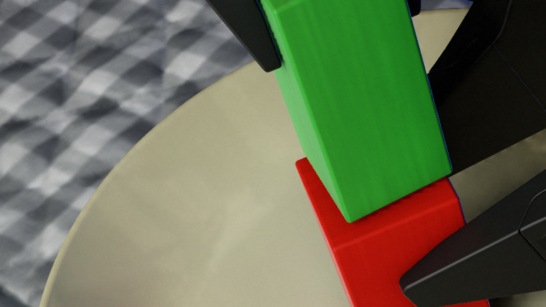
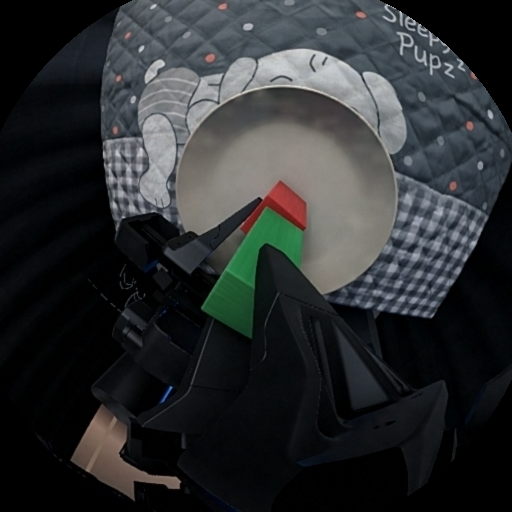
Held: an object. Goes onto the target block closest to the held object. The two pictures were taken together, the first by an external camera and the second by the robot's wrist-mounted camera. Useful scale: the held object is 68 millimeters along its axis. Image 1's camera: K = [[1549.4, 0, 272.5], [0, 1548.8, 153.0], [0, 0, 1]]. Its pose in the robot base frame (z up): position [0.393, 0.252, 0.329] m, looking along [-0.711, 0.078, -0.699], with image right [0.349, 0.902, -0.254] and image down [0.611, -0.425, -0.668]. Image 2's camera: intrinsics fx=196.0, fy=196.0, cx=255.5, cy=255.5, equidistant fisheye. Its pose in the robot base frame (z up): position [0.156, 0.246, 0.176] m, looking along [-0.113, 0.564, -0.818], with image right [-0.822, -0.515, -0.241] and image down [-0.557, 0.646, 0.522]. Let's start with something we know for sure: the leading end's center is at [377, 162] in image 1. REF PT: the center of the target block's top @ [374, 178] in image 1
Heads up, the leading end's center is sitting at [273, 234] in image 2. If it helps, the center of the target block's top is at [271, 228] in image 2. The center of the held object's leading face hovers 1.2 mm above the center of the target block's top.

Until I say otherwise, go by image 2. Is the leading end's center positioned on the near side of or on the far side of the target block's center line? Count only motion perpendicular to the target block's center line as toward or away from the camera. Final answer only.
far side
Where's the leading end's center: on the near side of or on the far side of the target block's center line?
far side
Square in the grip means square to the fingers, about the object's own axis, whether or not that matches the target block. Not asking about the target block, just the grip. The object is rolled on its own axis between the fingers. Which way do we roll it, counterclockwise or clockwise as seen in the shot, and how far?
Clockwise, 7°
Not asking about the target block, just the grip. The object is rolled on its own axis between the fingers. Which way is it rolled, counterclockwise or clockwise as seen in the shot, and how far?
Counterclockwise, 7°
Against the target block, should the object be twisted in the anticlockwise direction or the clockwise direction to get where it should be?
clockwise
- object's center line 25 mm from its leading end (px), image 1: [353, 90]
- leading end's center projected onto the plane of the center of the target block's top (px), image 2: [273, 233]
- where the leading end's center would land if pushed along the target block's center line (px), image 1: [378, 165]
